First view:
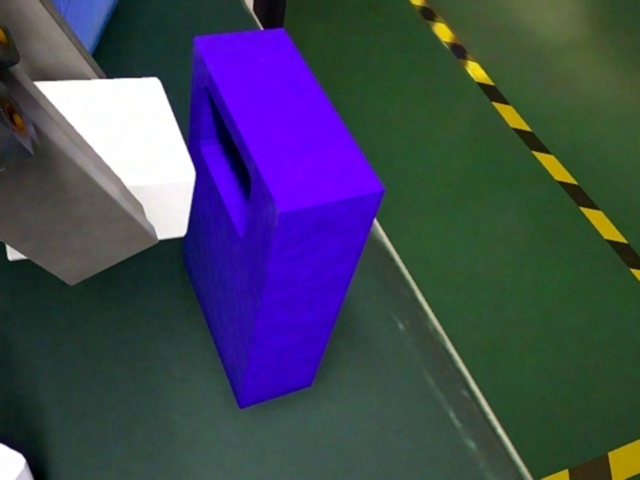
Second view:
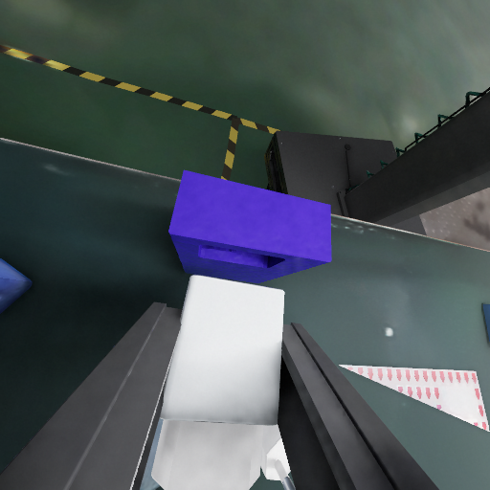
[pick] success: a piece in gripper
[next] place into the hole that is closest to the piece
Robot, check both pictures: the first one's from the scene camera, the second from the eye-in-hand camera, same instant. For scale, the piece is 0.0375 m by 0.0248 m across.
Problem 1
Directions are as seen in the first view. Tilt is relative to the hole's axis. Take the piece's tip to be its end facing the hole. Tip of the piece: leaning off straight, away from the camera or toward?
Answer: Away
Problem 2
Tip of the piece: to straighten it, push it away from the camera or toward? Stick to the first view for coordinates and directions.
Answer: Toward
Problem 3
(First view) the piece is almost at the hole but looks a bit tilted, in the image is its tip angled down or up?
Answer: its tip is angled down.
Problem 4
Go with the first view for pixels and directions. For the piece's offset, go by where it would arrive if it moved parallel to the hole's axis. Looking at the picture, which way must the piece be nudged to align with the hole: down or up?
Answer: Down
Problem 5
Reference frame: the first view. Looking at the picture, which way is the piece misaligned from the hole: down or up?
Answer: Up
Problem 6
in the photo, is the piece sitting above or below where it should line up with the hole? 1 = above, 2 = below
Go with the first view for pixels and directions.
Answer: 1
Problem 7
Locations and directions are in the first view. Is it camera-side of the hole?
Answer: Yes.
